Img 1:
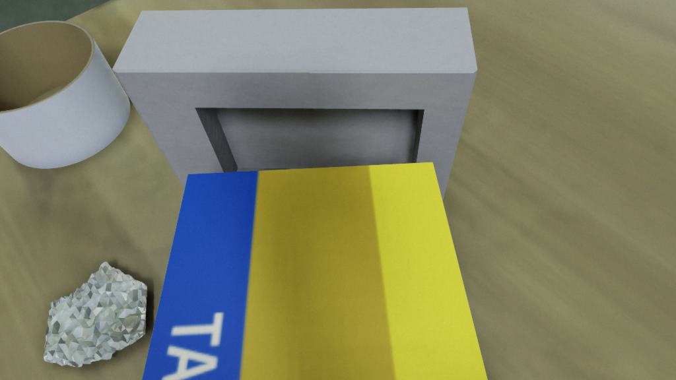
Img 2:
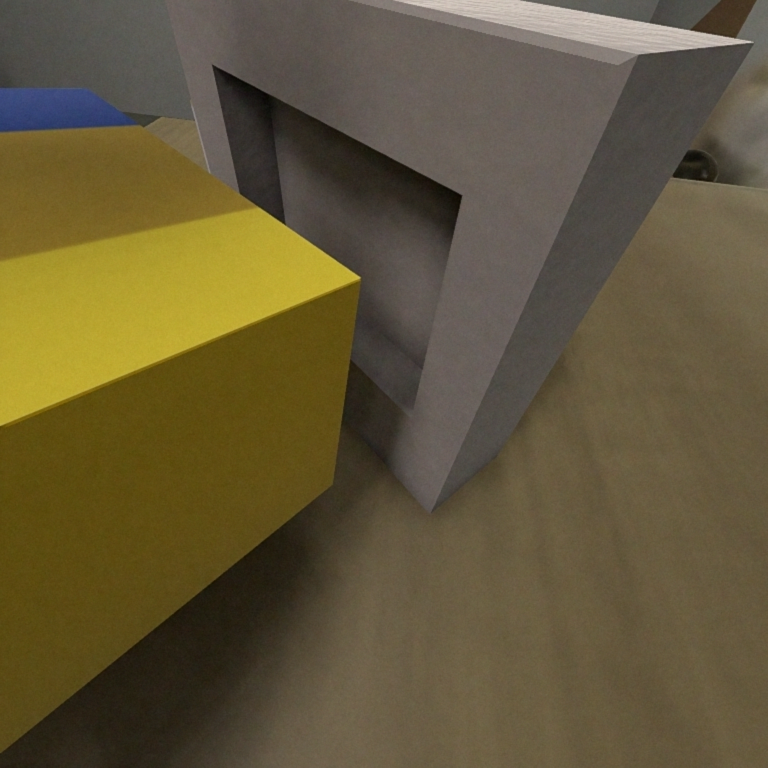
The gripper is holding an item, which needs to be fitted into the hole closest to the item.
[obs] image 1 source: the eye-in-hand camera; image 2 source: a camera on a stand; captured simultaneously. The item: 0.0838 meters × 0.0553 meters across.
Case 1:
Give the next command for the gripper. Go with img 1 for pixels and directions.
Tilt the item's rear end 6° to the left and 6° away from the viewer, pivoting on its leading end. Move the item 3 mm to the left and 2 mm toward the viewer. Then guide it straight in.
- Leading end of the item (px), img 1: x=315, y=216
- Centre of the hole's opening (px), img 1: x=314, y=156
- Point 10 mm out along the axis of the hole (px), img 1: x=312, y=175
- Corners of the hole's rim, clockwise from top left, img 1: x=194, y=107, x=424, y=109, x=411, y=195, x=232, y=191
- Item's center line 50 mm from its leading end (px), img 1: x=318, y=342
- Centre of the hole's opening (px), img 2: x=313, y=245
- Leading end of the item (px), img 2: x=216, y=296
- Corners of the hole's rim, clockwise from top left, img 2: x=211, y=64, x=462, y=195, x=411, y=418, x=255, y=265
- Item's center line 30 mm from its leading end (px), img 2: x=56, y=351
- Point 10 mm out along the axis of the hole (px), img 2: x=278, y=257
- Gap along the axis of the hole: 27 mm
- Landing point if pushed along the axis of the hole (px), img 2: x=320, y=259
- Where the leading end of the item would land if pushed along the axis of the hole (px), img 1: x=321, y=160
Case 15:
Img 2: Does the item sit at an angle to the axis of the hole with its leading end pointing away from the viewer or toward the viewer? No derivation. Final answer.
Away
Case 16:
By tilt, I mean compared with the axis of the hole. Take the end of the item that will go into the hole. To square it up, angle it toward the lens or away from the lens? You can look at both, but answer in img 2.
Toward the lens
